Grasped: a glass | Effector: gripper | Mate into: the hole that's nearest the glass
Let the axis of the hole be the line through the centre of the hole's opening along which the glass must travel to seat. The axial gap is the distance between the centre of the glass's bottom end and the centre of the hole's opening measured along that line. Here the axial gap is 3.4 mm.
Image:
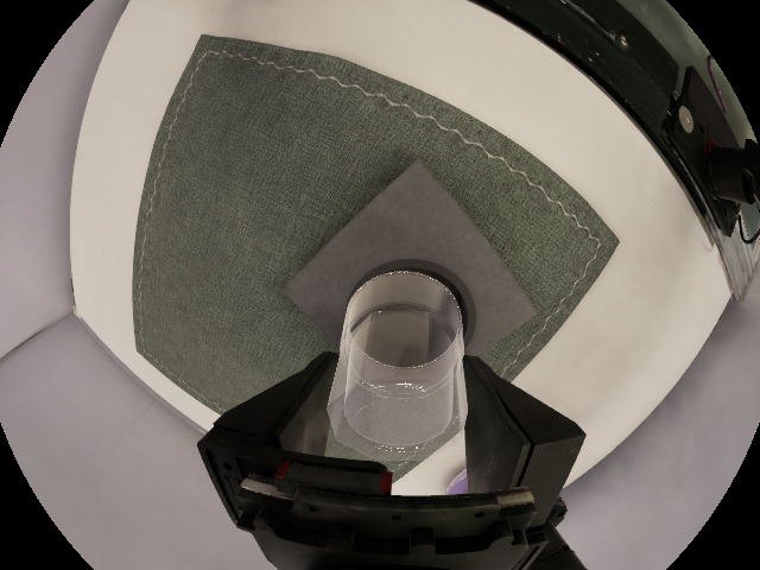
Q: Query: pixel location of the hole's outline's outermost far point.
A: (407, 369)
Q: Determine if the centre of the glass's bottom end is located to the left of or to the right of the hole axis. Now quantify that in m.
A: 0.0049 m left
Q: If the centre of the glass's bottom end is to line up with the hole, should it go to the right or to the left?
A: Right
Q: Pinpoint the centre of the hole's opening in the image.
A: (410, 323)
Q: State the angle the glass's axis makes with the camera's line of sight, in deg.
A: 33
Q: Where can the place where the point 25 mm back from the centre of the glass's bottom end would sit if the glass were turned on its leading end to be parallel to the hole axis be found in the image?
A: (401, 344)
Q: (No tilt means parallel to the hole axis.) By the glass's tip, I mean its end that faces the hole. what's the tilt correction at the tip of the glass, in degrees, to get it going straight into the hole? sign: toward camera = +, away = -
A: -4°
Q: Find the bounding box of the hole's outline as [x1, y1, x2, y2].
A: [353, 268, 468, 369]
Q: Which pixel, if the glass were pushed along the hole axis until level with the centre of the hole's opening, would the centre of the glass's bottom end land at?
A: (403, 322)
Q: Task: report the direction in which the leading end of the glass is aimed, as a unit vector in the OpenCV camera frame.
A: [0.10, -0.41, 0.91]
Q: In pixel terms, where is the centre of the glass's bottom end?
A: (403, 325)
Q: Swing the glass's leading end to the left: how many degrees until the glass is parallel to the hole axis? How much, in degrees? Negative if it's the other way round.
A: -1
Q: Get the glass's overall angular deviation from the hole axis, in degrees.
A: 4
